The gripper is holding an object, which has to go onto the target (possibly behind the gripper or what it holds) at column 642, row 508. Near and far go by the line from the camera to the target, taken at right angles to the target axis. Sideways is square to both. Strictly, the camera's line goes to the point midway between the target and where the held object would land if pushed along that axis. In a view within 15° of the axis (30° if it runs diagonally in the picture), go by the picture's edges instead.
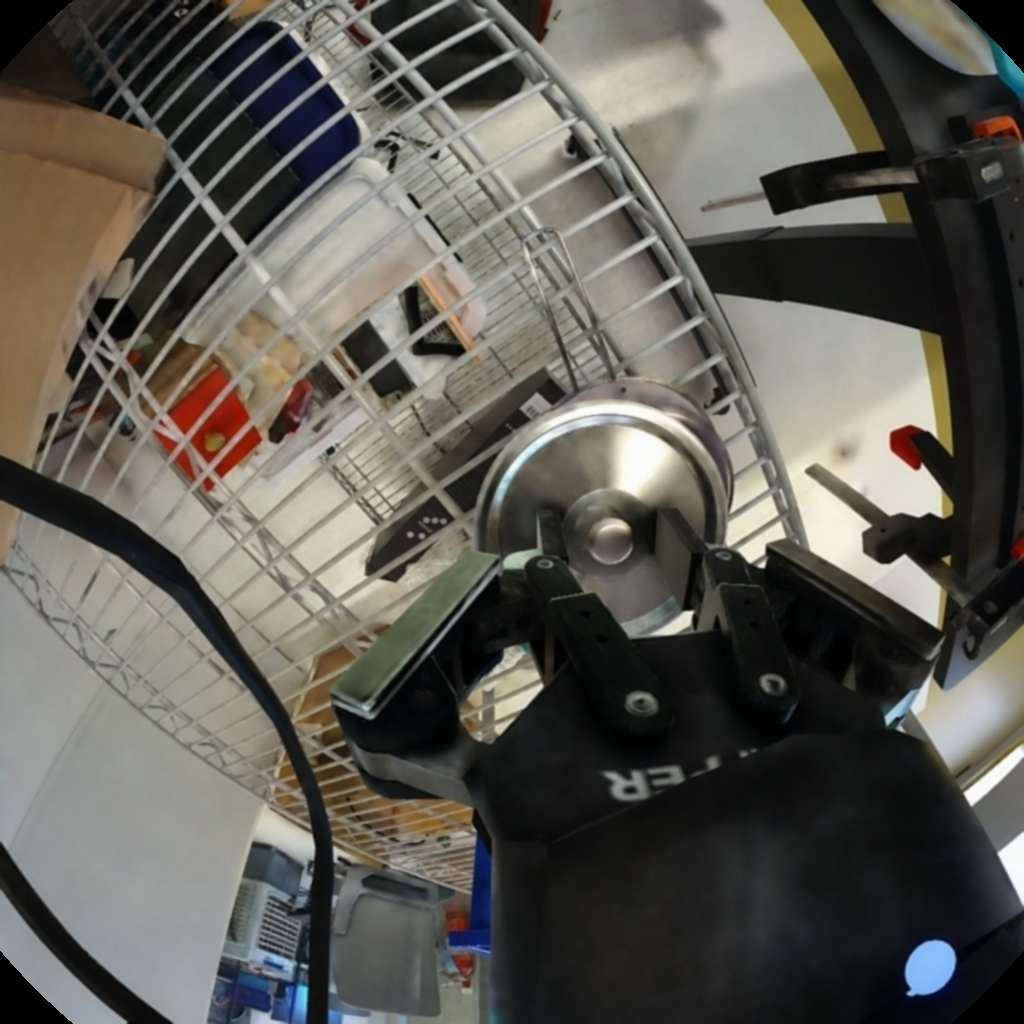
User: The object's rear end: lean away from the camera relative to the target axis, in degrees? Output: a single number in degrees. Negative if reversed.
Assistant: -12
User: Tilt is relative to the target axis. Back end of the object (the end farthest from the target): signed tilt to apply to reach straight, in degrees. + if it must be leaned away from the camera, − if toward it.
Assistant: 12°
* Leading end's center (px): (605, 531)
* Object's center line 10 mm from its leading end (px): (610, 540)
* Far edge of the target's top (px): (672, 579)
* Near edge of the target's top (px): (600, 421)
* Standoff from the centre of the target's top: 13.0 mm
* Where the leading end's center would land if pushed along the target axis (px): (598, 515)
